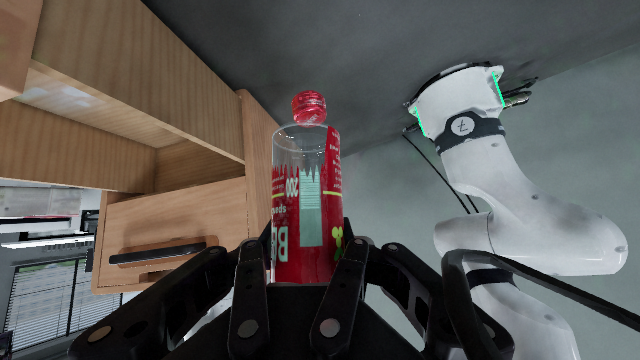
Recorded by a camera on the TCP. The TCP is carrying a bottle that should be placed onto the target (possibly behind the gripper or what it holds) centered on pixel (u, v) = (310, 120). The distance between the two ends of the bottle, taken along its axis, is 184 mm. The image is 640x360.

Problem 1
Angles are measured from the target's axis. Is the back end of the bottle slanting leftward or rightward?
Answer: It slants leftward.
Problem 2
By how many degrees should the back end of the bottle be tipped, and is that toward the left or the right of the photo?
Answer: 6°, toward the right.
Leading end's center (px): (306, 134)
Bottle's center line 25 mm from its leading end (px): (306, 164)
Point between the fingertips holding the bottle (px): (309, 226)
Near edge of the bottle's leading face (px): (303, 118)
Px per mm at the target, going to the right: 1.2
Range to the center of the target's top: 16.6 cm
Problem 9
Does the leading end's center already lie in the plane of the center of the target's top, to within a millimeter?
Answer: No
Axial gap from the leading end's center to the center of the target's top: 11.1 mm
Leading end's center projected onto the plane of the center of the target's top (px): (304, 122)
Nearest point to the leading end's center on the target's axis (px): (312, 133)
